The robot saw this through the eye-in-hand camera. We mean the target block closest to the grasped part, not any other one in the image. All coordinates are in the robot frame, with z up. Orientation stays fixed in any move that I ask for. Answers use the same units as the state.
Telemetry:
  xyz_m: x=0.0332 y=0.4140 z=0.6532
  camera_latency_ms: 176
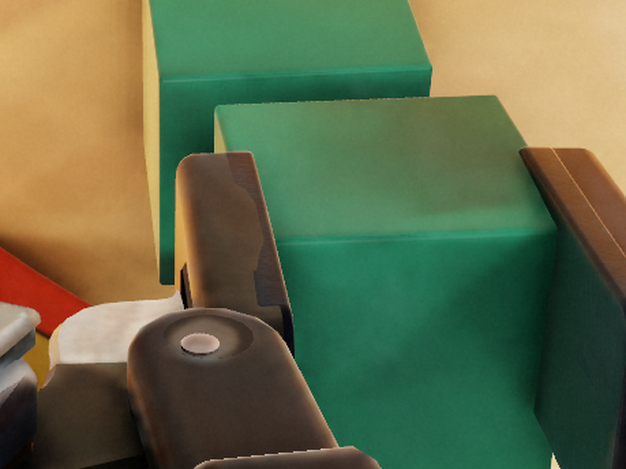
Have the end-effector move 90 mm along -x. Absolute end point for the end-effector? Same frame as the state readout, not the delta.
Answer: x=-0.0568 y=0.4140 z=0.6532

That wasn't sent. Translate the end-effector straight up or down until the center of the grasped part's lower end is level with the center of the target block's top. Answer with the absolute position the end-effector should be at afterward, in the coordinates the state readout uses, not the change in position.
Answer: x=0.0332 y=0.4140 z=0.6439
